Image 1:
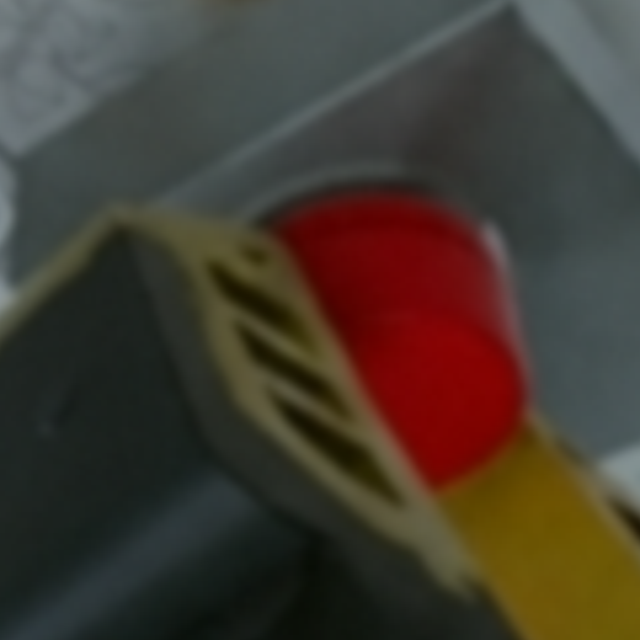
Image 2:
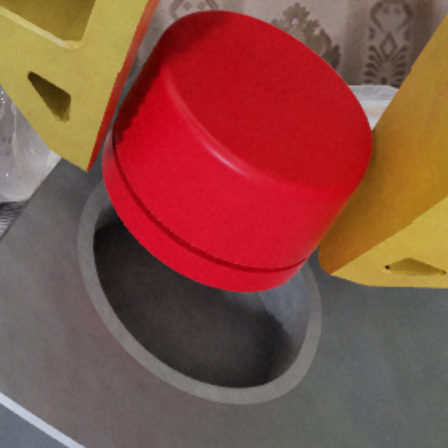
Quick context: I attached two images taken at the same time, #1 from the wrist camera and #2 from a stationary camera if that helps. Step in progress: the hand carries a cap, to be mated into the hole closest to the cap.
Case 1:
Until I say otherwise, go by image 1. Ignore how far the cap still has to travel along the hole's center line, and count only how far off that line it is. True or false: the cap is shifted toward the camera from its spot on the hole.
True
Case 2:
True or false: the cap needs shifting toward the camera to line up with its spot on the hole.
False
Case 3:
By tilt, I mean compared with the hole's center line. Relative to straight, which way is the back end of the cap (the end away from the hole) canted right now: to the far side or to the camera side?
Camera side
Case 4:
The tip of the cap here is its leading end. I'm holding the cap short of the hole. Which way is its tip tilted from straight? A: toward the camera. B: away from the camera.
B
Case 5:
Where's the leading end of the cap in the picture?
(365, 301)
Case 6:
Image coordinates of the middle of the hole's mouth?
(362, 281)
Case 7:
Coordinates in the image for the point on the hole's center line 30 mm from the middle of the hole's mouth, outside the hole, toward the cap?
(395, 501)
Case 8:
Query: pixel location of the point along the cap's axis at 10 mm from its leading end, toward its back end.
(375, 370)
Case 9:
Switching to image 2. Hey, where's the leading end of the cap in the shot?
(210, 193)
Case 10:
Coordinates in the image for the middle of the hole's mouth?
(207, 273)
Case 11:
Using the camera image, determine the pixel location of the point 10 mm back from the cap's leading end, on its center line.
(246, 135)
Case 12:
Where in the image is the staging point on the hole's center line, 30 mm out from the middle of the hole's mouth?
(335, 115)
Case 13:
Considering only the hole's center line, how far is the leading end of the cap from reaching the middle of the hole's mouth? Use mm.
8.5 mm
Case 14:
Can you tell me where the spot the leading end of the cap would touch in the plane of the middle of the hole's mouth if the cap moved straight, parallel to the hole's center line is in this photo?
(181, 234)
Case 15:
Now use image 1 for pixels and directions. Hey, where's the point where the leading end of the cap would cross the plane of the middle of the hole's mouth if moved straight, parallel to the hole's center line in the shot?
(357, 243)
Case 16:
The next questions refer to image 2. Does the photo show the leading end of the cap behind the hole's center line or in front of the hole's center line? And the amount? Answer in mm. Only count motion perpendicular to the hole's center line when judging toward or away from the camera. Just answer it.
2.4 mm behind
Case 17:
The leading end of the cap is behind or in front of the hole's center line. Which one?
behind
